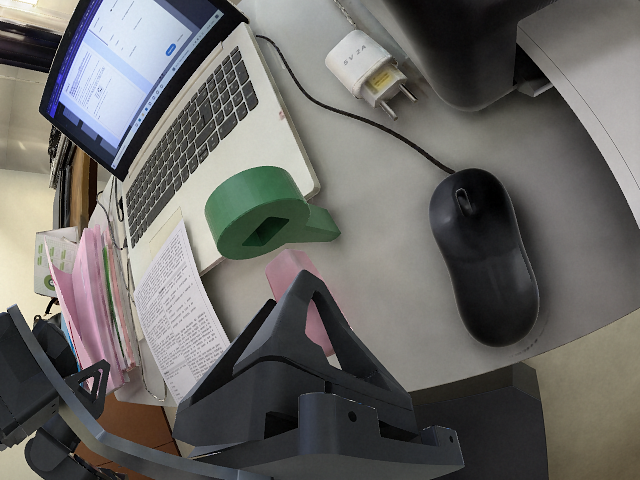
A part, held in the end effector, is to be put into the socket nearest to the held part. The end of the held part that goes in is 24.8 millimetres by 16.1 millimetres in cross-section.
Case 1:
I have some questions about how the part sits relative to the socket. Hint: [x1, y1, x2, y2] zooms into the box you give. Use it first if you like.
[180, 170, 430, 420]
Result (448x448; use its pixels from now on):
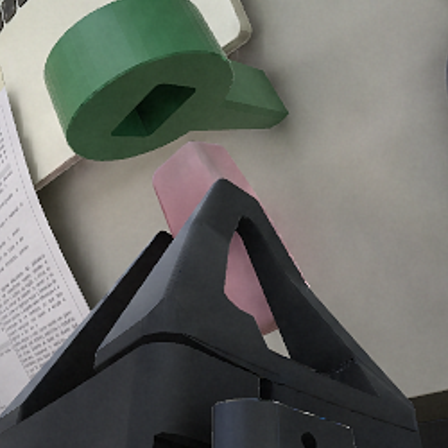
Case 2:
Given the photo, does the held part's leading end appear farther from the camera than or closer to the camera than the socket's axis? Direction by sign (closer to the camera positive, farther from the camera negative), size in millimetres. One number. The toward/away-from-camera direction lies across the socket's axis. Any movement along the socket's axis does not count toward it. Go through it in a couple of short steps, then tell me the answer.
Leading end at [184, 157], socket at [153, 112]
Gap along the axis ≈ 16.5 mm
Pushed straight in, it lands at [163, 115]
Its miss has a component of 7.7 px farther from the camera
Scale that way ≈ 1.37 px/mm
Offset = 7.7 / 1.37 = 5.6 mm
Final answer: -5.6
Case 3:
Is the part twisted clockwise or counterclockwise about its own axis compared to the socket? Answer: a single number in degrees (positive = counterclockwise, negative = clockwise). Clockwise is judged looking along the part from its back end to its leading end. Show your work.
Across its leading end, its midline runs from [164, 175] to [204, 138]
Matched to the socket, that would run from [166, 175] to [203, 138]
So it's rolled about 3° clockwise
Final answer: -3
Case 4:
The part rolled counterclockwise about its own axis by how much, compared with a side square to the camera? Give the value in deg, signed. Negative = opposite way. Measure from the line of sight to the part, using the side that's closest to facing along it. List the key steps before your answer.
Across its leading end, its midline runs from [164, 175] to [204, 138]
Square to the camera, that would run from [156, 171] to [211, 143]
So it's rolled about 33° counterclockwise
Final answer: 33
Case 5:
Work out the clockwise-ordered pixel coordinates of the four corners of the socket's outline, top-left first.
[158, 82], [199, 88], [148, 137], [107, 136]
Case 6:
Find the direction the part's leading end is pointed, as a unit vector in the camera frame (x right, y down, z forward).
[-0.46, -0.78, 0.42]
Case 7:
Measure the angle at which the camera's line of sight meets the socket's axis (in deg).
63
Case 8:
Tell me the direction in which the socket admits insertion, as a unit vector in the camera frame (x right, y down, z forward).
[-0.46, -0.81, 0.35]
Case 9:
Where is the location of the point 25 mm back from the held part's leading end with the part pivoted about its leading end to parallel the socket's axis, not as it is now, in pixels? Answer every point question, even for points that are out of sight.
[219, 226]
